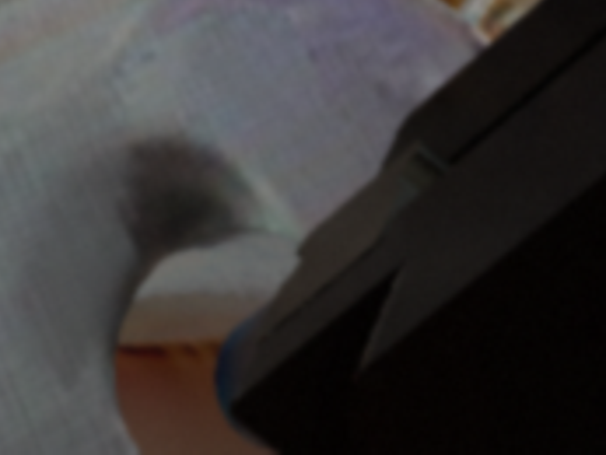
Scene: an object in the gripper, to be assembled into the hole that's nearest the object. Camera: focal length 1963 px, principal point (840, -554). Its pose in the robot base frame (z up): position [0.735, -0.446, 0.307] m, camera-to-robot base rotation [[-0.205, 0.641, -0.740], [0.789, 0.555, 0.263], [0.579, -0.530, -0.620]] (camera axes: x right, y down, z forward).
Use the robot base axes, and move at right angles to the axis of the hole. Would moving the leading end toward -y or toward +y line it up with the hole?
-y

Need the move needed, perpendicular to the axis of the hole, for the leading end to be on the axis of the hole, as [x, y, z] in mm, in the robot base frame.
[-1.9, -3.1, 0.0]

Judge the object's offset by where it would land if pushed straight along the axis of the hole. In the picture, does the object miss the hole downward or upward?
It misses downward in the picture.

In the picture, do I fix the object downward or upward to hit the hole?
Fix it upward in the picture.

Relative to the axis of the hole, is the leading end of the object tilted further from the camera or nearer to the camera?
Nearer

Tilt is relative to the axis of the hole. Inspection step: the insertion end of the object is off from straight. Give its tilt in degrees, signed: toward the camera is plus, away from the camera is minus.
12.3°

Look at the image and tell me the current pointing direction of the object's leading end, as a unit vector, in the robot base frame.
[0.21, -0.08, -0.97]

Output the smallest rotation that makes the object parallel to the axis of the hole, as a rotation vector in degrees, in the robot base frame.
[4, 12, 0]
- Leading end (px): (272, 383)
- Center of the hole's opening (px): (242, 359)
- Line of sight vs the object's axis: 37.1°
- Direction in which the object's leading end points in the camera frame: [-0.67, 0.61, 0.43]
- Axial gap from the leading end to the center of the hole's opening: 3 mm
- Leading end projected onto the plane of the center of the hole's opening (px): (260, 390)
